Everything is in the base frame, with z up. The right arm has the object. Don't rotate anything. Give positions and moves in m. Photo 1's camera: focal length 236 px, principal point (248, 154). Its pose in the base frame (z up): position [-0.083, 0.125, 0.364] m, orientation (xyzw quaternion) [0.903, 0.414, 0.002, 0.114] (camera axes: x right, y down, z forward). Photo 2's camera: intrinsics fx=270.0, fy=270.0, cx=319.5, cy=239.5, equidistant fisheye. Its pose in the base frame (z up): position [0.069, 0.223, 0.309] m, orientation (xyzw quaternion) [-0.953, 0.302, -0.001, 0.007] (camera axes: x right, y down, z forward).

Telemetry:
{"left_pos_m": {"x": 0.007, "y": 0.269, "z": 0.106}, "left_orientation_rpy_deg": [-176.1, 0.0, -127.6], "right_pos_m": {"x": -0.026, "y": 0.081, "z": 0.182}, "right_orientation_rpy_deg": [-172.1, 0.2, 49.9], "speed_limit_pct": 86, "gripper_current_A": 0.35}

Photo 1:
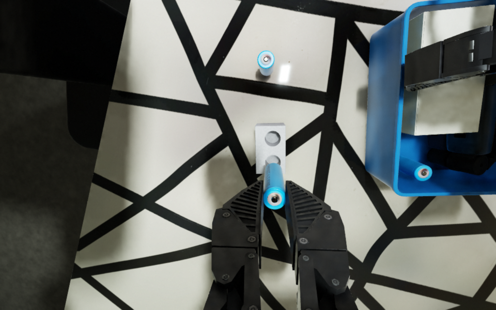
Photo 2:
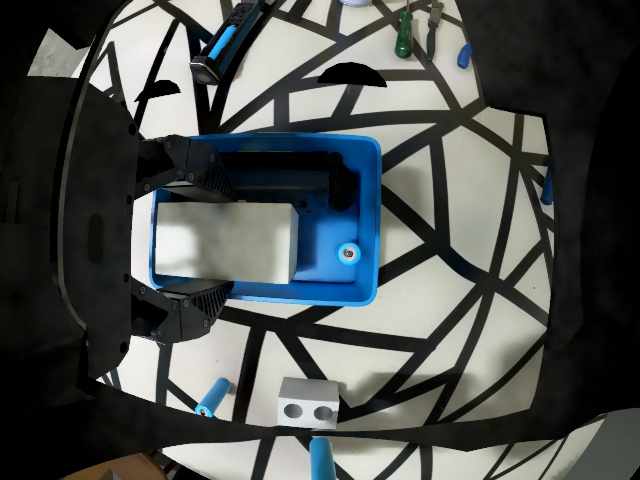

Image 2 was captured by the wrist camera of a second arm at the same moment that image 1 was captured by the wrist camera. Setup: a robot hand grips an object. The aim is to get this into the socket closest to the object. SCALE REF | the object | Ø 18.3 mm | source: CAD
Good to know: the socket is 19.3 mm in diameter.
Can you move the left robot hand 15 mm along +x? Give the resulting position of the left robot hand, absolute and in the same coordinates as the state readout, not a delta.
{"x": 0.022, "y": 0.269, "z": 0.106}
